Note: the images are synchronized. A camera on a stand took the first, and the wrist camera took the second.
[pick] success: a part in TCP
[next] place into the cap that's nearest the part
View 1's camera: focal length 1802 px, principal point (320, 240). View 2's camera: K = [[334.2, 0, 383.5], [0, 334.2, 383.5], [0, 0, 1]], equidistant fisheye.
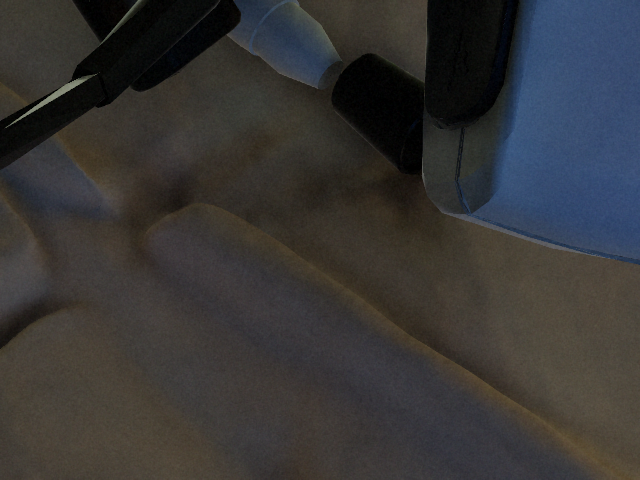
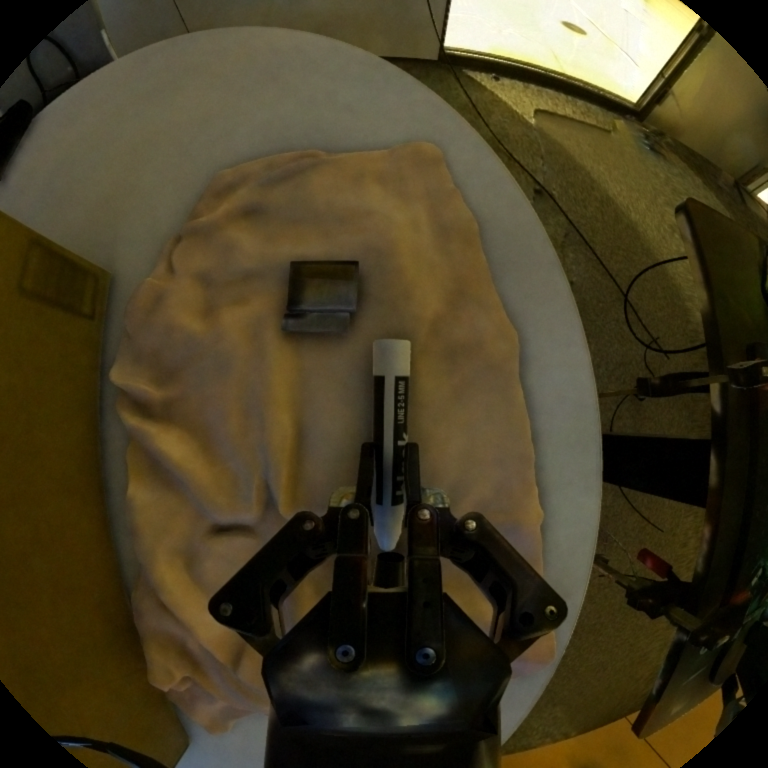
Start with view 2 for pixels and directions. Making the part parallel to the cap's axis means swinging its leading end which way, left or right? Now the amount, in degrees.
left, 1.3°
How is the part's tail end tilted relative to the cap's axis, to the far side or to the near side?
near side
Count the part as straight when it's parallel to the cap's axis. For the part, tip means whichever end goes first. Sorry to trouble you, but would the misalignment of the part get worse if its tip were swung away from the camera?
Yes
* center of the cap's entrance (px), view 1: (356, 83)
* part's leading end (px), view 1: (330, 75)
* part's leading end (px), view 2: (387, 547)
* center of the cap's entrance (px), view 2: (390, 557)
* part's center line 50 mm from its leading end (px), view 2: (389, 460)
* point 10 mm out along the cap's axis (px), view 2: (391, 540)
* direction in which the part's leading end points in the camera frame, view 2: [-0.02, 1.00, 0.04]
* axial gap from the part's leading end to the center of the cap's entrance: 6.0 mm
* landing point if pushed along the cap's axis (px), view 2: (386, 556)
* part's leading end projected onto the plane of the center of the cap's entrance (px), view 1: (349, 89)
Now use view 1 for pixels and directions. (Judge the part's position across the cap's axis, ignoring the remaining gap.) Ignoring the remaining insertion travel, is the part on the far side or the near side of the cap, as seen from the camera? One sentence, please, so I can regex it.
It is on the near side.
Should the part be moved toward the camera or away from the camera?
away from the camera
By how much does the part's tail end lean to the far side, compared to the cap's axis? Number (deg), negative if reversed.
-8.0
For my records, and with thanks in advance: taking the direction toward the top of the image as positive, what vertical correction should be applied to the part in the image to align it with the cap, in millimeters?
+2.1 mm
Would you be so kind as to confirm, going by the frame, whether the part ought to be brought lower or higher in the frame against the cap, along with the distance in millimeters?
Higher, 2.1 mm
